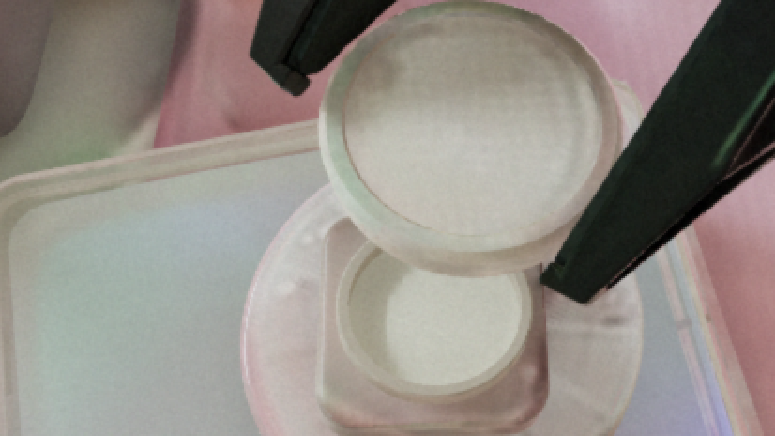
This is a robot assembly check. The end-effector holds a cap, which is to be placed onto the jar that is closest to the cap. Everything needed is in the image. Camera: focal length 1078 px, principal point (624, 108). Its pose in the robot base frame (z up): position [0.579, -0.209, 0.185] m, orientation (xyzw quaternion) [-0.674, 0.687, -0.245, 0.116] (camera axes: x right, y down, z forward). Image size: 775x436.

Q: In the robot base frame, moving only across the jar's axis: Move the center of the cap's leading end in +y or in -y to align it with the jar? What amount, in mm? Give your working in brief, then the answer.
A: Move right ≈ -2.9 mm, along [-0.06, -1.00, 0.00]
Move away from the camera ≈ -5.4 mm, along [1.00, -0.06, 0.00]
y: -2.9 × -1.0 + -5.4 × -0.06 = 3.2 mm
Answer: +y, 3.2 mm
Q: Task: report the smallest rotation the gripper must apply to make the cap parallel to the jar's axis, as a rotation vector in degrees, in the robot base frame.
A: [4, 4, 0]
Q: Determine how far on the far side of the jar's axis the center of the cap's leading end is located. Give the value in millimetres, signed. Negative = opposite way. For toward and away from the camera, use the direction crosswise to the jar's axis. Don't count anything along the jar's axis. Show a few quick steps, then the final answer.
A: Bottom at (473, 143), jar at (435, 304)
Gap along the axis ≈ 36.2 mm
Pushed straight on, it lands at (460, 267)
Its miss has a component of 37.9 px away from the camera
Scale that way ≈ 7.04 px/mm
Offset = 37.9 / 7.04 = 5.4 mm
Answer: 5.4
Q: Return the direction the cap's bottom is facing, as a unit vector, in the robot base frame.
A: [0.07, -0.06, -1.00]
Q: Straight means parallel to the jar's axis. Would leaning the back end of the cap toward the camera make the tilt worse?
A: Yes
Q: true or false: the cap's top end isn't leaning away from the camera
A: true
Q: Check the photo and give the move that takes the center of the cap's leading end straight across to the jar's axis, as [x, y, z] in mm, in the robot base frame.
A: [-5.2, 3.3, 0.0]
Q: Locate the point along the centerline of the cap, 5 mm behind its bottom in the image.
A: (473, 124)
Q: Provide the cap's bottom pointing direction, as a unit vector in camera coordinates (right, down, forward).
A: [-0.11, 0.43, 0.89]
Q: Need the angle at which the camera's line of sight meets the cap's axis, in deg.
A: 24°
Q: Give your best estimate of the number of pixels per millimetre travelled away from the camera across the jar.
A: 7.2
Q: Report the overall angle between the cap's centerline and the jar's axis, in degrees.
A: 5°
